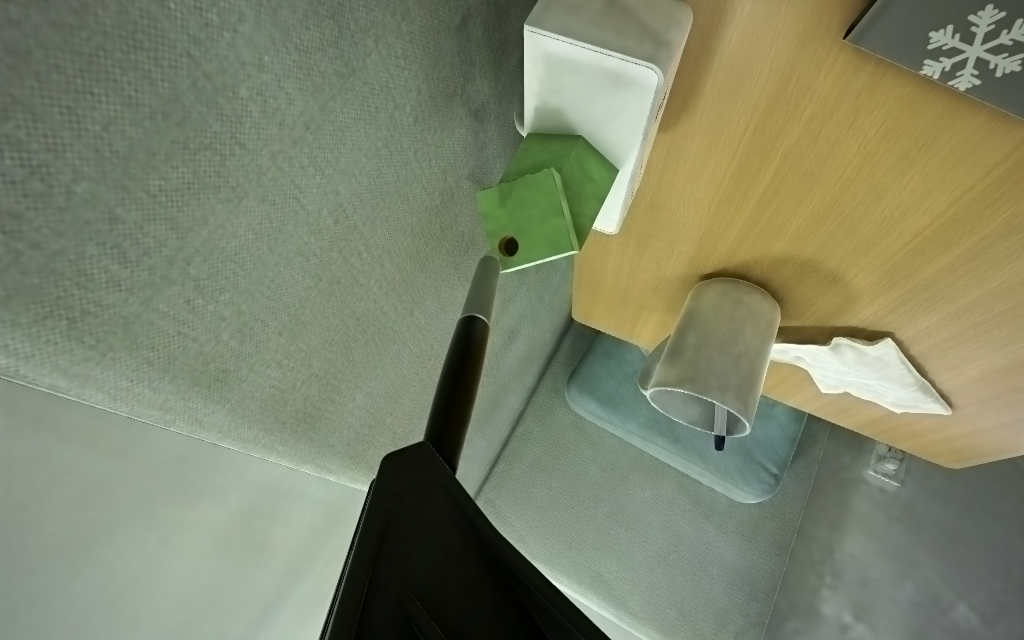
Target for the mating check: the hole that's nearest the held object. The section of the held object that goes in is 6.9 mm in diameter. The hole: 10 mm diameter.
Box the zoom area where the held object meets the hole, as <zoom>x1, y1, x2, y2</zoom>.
<zoom>440, 200, 540, 300</zoom>
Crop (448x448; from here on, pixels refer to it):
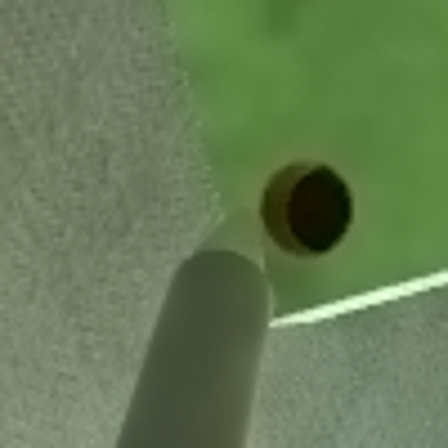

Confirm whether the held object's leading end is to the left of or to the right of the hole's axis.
Left

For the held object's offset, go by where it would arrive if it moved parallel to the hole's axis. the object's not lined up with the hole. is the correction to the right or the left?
to the right

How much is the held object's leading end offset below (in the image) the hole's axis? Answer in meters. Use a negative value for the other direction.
+0.0011

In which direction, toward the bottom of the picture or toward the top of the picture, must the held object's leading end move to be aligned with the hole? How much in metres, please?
0.0011 m up

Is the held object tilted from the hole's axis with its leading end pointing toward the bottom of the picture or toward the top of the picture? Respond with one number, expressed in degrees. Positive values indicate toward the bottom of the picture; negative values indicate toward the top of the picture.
-26

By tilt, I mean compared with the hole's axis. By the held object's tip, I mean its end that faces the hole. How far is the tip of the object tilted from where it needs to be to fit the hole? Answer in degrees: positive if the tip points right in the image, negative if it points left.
-8°
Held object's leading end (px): (242, 215)
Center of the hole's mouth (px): (305, 208)
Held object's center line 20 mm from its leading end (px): (219, 302)
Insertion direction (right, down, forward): [0.23, -0.11, 0.97]
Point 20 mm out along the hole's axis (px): (258, 204)
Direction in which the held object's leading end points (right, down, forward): [0.08, -0.53, 0.84]
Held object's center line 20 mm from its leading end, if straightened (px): (185, 211)
